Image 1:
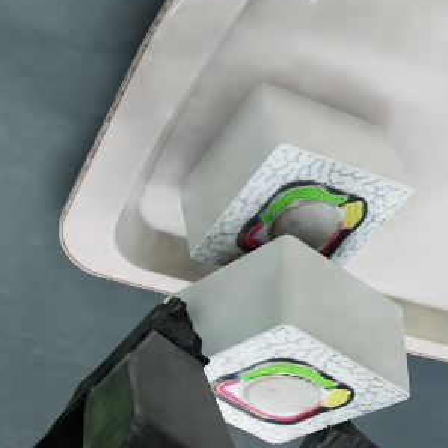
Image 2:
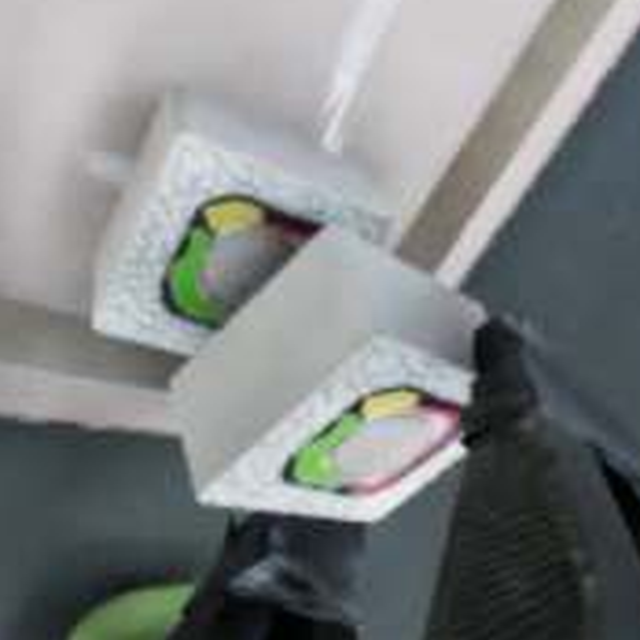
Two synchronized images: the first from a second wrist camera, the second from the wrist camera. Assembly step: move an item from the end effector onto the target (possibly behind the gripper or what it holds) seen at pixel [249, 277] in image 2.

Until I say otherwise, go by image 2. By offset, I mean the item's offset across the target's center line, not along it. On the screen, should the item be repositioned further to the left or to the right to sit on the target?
It should be repositioned further to the left.

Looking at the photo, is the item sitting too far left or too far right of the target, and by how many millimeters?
Too far right, 10.0 mm

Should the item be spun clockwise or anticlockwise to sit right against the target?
anticlockwise

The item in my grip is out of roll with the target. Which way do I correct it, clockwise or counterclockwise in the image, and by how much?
Counterclockwise, by 12°.

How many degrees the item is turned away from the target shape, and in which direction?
12° clockwise

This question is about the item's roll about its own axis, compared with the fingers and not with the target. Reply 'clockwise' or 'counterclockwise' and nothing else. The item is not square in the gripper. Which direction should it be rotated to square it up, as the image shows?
counterclockwise

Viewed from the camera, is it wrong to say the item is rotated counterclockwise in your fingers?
Yes

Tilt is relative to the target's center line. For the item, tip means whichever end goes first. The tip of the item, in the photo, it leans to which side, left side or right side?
left

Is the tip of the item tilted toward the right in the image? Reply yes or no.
no

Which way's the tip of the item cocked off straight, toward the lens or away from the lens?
Toward

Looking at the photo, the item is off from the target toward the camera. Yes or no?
No

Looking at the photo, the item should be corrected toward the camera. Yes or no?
Yes

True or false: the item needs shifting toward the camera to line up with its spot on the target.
True
